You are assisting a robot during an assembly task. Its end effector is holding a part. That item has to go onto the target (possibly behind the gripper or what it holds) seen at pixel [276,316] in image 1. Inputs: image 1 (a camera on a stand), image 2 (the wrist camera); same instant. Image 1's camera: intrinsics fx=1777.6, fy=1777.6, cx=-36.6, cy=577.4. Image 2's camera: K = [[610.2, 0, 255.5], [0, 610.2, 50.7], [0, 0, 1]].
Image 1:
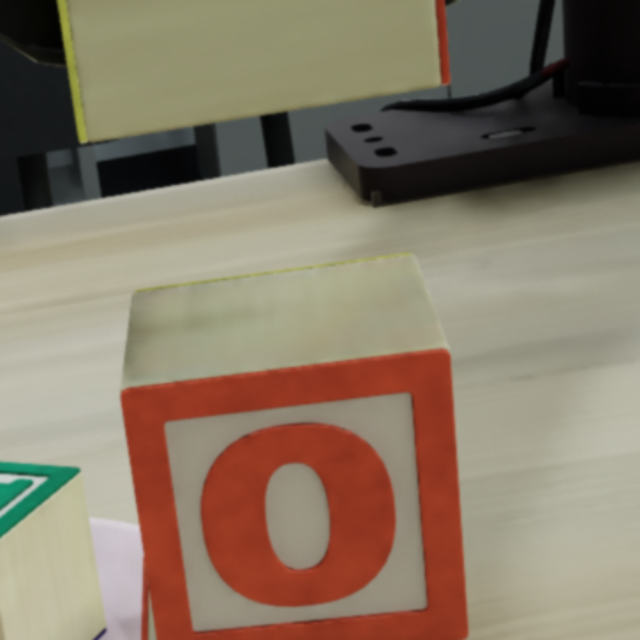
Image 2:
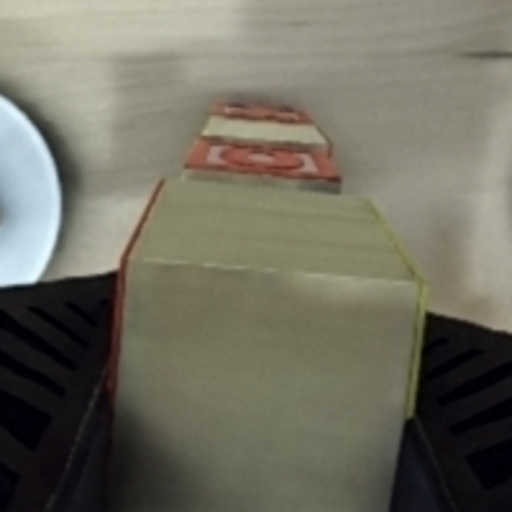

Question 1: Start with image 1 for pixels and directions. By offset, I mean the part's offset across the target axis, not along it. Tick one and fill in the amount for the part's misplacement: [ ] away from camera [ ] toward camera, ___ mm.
Toward camera, 3.1 mm
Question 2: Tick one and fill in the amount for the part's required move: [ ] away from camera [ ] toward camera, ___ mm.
Away from camera, 3.1 mm
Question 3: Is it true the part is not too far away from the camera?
Yes
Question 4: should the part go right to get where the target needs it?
no
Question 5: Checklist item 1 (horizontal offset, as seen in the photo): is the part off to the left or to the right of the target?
Right
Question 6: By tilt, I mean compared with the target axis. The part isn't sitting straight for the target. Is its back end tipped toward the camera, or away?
Away
